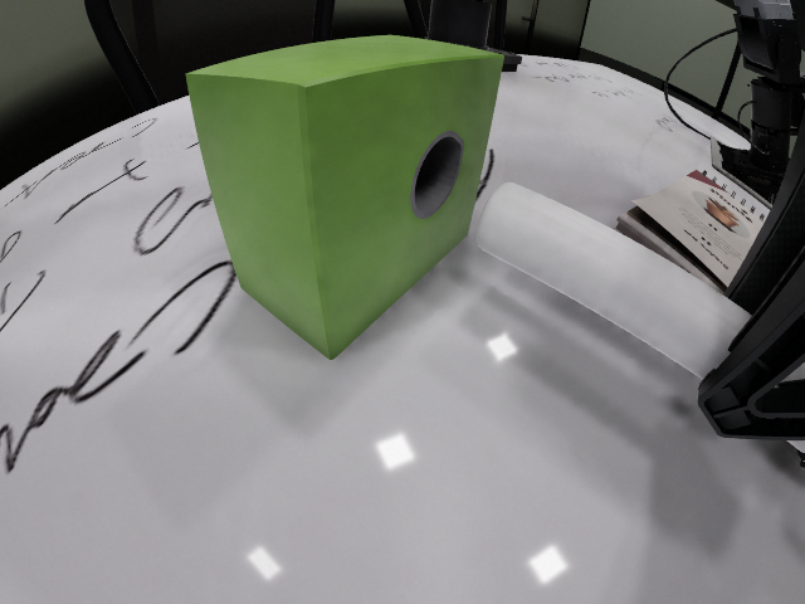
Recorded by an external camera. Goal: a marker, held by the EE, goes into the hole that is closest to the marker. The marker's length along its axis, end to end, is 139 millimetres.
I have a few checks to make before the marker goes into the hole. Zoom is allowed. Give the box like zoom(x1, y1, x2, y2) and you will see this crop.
zoom(350, 40, 780, 470)
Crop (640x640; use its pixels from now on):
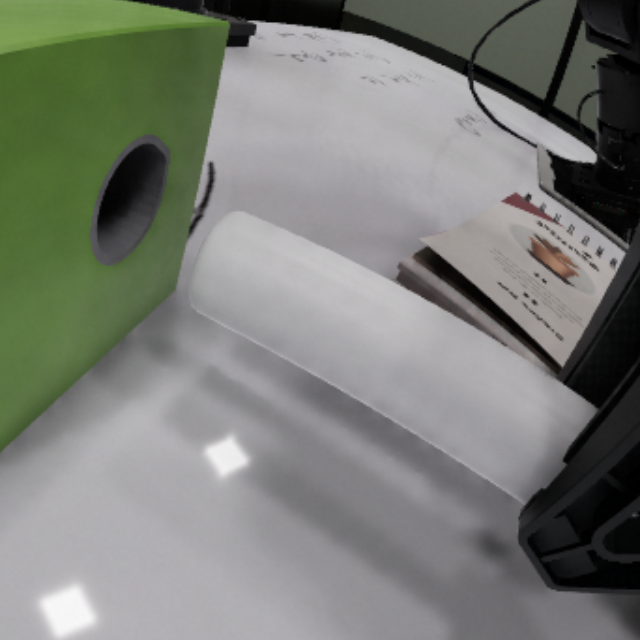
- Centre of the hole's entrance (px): (133, 199)
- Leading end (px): (213, 258)
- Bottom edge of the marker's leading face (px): (191, 308)
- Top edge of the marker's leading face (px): (234, 208)
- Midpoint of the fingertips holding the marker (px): (552, 501)
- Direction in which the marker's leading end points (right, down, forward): [-0.76, -0.48, 0.43]
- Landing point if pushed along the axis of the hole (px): (149, 230)
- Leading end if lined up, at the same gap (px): (205, 229)
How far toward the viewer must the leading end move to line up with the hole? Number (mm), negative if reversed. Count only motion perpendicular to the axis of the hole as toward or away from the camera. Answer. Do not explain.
9.7
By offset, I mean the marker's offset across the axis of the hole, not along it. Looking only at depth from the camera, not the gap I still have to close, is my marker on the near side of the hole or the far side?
It's on the far side.
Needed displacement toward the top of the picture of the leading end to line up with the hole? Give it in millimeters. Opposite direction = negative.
3.4
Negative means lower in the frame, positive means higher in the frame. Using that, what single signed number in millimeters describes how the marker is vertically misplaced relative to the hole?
-3.4 mm
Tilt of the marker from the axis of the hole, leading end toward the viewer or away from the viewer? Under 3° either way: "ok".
Away
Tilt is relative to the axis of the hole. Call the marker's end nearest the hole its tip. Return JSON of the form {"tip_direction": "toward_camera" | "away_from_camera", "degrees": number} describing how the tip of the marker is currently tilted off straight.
{"tip_direction": "away_from_camera", "degrees": 5}
